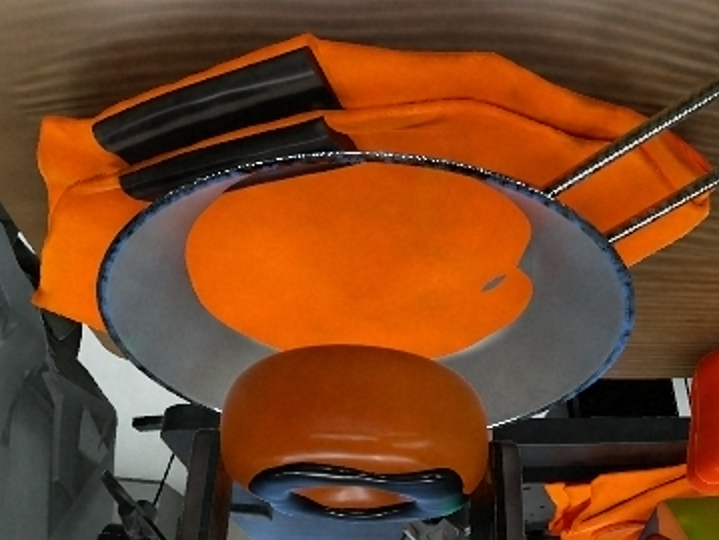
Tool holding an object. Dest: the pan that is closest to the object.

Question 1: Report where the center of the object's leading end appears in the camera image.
(357, 393)

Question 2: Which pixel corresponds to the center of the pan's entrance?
(364, 352)

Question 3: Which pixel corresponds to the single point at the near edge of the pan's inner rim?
(374, 163)

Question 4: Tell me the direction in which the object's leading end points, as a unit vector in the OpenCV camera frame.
[0.05, -0.86, 0.51]

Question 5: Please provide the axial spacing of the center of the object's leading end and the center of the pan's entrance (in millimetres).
14.6 mm

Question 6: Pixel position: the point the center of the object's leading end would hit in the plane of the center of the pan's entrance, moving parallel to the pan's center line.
(359, 339)

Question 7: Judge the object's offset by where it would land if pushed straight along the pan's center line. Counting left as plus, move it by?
-1.3 mm

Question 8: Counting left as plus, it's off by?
1.3 mm

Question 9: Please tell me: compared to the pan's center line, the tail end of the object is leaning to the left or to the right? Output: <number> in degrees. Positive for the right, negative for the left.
0

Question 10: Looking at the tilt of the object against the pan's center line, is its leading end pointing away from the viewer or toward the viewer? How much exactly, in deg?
toward, 1°

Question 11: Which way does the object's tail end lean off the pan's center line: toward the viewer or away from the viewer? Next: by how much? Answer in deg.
away, 1°

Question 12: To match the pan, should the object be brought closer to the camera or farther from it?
Farther
